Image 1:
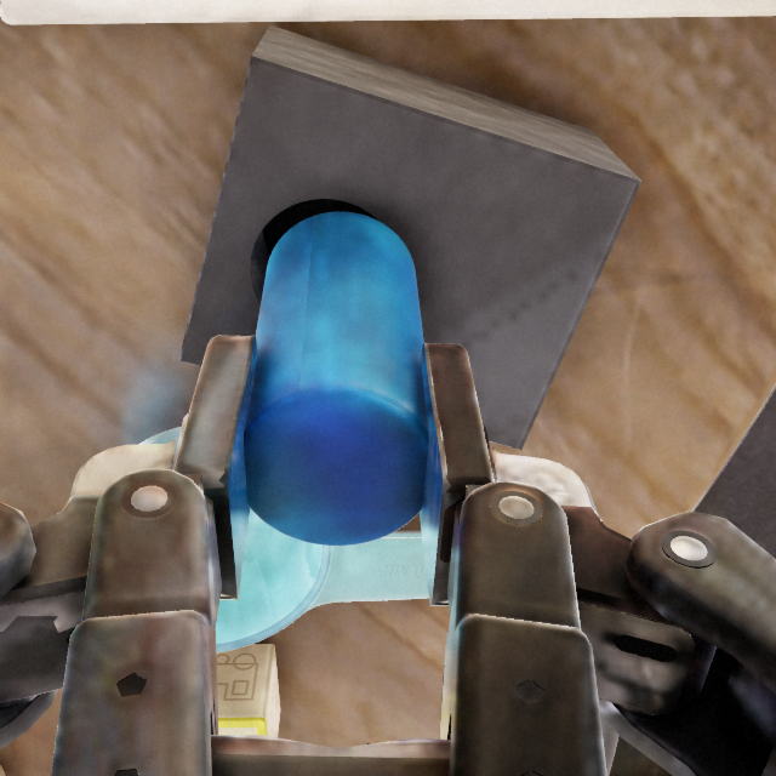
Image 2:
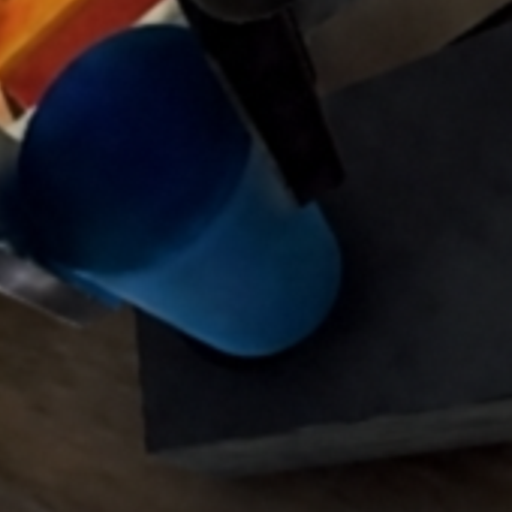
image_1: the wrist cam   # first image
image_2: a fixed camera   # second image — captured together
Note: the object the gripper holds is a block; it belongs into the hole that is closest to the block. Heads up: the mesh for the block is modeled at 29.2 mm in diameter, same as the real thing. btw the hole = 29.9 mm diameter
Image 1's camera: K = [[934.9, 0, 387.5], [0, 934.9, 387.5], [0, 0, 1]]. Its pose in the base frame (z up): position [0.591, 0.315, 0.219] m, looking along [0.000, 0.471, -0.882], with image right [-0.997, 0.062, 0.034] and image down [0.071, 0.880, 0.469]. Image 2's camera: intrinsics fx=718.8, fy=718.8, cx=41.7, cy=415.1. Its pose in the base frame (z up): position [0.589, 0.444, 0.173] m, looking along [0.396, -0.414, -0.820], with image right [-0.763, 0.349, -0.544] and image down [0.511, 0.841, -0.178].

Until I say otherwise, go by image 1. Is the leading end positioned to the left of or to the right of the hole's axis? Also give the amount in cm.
Right, 0.3 cm
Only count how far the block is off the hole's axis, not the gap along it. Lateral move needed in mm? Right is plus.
-3 mm
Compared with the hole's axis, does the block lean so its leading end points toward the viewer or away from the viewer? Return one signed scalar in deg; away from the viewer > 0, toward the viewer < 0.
-6
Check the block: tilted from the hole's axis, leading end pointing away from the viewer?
No
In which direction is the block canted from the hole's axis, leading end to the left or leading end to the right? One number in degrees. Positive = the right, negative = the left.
0
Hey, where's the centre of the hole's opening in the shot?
(325, 272)
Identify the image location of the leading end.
(341, 279)
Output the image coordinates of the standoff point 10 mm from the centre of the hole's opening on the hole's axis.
(324, 291)
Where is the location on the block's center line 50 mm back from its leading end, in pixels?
(337, 432)
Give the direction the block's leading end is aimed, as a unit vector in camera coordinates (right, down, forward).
[-0.03, -0.56, 0.83]
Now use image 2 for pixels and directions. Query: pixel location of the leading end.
(257, 278)
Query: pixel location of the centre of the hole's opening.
(247, 292)
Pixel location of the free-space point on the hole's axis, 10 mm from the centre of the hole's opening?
(229, 274)
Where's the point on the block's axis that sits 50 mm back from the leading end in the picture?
(154, 179)
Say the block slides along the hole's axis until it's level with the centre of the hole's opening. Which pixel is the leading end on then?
(262, 284)
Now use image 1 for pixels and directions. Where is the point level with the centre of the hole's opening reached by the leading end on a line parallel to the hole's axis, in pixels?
(341, 273)
